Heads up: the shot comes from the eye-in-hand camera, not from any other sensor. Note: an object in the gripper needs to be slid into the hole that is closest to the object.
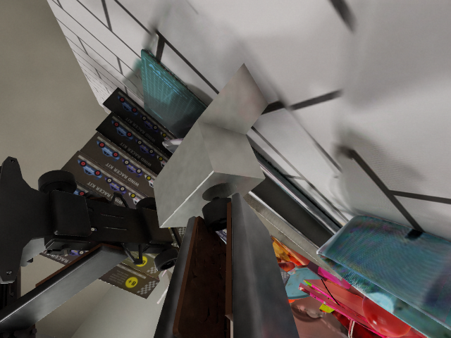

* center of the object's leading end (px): (216, 198)
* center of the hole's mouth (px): (219, 192)
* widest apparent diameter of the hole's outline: 36 px
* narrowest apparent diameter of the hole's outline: 15 px
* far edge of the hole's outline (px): (221, 199)
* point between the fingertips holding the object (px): (229, 225)
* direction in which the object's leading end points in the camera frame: [-0.29, -0.80, 0.53]
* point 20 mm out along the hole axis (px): (232, 231)
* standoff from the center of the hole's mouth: 3 mm
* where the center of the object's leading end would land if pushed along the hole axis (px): (214, 194)

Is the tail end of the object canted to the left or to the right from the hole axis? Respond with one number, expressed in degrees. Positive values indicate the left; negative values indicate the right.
-0.4

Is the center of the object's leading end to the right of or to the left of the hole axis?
left

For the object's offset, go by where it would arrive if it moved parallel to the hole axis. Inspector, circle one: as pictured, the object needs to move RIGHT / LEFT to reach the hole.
Right
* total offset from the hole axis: 3 mm
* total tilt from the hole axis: 1.2 degrees
